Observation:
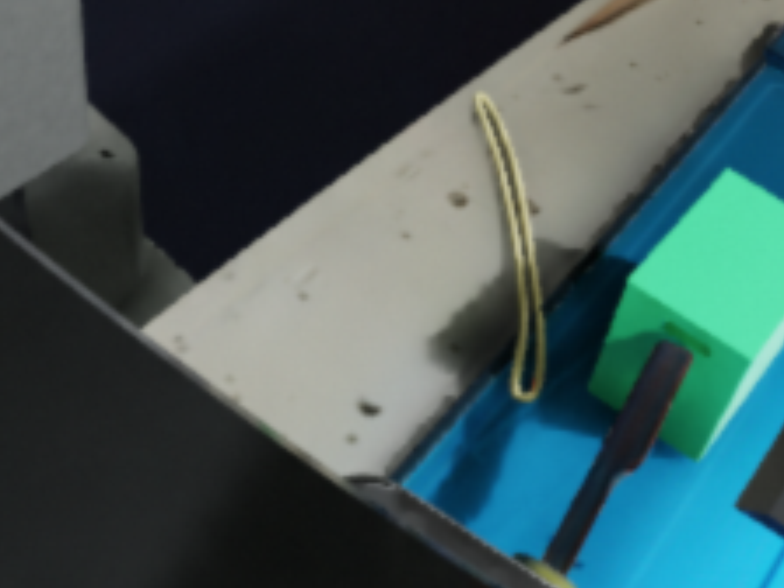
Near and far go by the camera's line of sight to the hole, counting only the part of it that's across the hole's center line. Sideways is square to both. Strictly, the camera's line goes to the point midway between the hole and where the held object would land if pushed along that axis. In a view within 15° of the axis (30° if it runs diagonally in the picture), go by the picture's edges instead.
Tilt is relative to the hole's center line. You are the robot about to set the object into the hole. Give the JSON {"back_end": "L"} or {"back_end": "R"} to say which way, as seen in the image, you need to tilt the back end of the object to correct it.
{"back_end": "L"}
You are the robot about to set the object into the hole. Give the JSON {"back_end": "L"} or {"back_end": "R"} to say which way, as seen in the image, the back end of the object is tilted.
{"back_end": "R"}
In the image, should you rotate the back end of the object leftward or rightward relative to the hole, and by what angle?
Leftward, 7.8°
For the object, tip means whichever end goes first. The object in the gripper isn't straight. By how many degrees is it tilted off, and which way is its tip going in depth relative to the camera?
6.0°, tip toward the camera
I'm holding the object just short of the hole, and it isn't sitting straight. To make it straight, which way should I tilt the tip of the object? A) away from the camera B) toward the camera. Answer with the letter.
A
